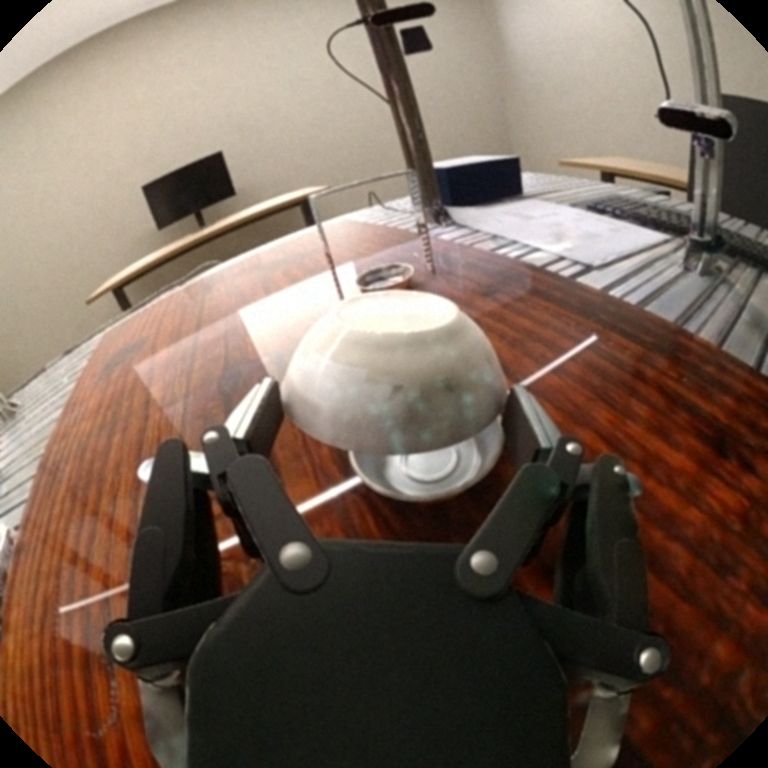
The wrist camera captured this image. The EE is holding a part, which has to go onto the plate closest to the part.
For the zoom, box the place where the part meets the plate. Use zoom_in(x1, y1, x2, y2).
zoom_in(200, 230, 560, 590)
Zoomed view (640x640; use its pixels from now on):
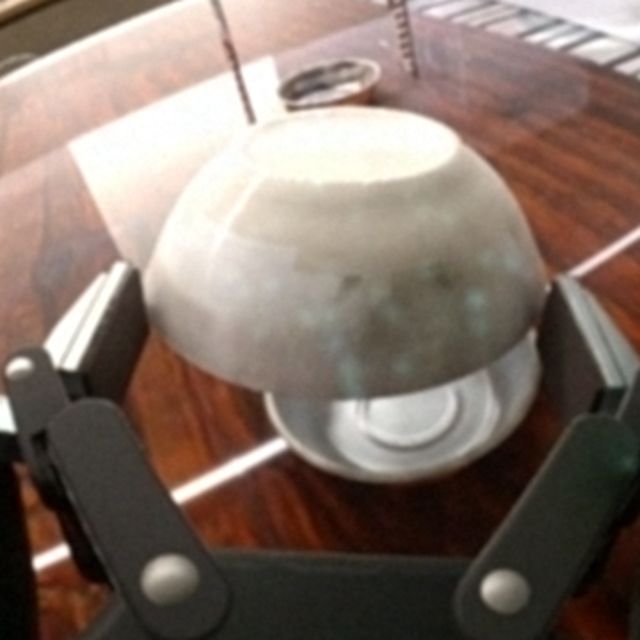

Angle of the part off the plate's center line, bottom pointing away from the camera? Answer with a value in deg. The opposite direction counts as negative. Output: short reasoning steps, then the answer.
If it were straight, the part would be seen about 53° from end-on
It's seen about 59° from end-on
Its back end leans 59 - 53 = 6° away from the camera, so its bottom points toward the camera
So: -6

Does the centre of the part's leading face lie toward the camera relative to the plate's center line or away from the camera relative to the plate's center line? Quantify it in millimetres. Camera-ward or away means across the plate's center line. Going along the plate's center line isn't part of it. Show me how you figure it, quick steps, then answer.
Bottom at [347, 262], plate at [399, 357]
Gap along the axis ≈ 29.3 mm
Pushed straight on, it lands at [367, 344]
Its miss has a component of 20.4 px away from the camera
Scale that way ≈ 2.63 px/mm
Offset = 20.4 / 2.63 = 7.8 mm
So: away, 7.8 mm

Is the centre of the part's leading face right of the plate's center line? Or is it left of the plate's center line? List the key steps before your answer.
Bottom at [347, 262], plate at [399, 357]
Gap along the axis ≈ 29.3 mm
Pushed straight on, it lands at [367, 344]
Its miss has a component of 28.0 px left
Scale that way ≈ 3.66 px/mm
Offset = 28.0 / 3.66 = 7.7 mm
So: left

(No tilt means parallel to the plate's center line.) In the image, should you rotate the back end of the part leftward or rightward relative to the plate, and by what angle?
Leftward, 12°

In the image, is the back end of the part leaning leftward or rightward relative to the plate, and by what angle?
Rightward, 12°
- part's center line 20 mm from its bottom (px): [347, 188]
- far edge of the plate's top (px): [377, 270]
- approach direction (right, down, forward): [0.21, 0.76, 0.61]
